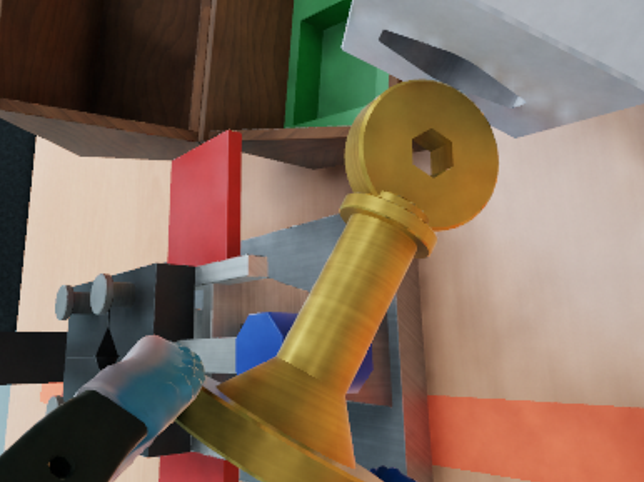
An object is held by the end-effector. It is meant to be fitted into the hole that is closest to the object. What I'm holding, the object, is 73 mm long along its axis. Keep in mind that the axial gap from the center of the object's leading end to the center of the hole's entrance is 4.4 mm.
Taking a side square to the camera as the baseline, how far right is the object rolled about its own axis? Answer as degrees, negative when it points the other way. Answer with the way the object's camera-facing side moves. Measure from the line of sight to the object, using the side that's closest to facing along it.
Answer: 18.7
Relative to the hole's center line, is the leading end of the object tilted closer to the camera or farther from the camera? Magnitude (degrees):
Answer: 16.8 degrees farther
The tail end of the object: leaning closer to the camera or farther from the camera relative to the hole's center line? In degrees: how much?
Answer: 16.8 degrees closer
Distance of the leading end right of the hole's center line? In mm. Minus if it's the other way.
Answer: 3.0
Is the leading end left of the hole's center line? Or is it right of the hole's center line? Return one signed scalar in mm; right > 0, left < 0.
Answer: 3.0
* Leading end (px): (452, 98)
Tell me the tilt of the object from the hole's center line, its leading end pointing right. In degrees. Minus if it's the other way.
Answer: -0.3
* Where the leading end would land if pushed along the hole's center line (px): (463, 77)
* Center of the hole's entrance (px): (449, 70)
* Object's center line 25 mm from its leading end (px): (396, 207)
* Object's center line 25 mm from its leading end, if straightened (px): (391, 213)
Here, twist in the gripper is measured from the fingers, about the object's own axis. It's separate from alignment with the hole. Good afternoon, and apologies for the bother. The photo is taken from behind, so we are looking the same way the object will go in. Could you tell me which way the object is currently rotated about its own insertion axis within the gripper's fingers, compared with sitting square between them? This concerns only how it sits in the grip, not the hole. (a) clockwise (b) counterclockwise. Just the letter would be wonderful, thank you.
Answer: b
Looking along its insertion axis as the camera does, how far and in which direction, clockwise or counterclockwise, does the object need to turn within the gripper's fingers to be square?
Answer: It needs to turn 9.1° clockwise in the fingers.
